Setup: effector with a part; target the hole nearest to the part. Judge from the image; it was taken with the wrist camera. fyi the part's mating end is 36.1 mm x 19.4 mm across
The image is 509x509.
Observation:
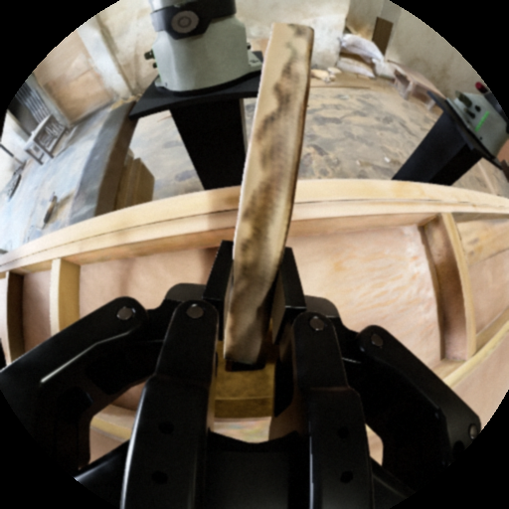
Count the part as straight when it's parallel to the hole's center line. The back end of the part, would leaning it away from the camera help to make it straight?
Yes
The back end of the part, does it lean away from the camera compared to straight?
No
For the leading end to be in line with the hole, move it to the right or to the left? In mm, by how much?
0 mm
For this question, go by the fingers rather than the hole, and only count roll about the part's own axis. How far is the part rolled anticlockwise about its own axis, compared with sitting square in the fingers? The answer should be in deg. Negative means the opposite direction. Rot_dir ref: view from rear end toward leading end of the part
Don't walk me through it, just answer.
-7
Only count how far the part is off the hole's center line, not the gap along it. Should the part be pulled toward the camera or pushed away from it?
pulled
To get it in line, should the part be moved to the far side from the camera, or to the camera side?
To the camera side, 2 mm.
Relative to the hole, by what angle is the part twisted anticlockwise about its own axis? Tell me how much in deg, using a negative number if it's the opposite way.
-6
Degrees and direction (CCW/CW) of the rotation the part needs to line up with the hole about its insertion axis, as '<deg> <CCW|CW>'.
6 CCW
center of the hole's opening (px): (246, 346)
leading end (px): (245, 340)
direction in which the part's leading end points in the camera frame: [-0.14, 0.94, 0.30]
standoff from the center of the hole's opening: 3 mm
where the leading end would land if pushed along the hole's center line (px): (246, 344)
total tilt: 15°
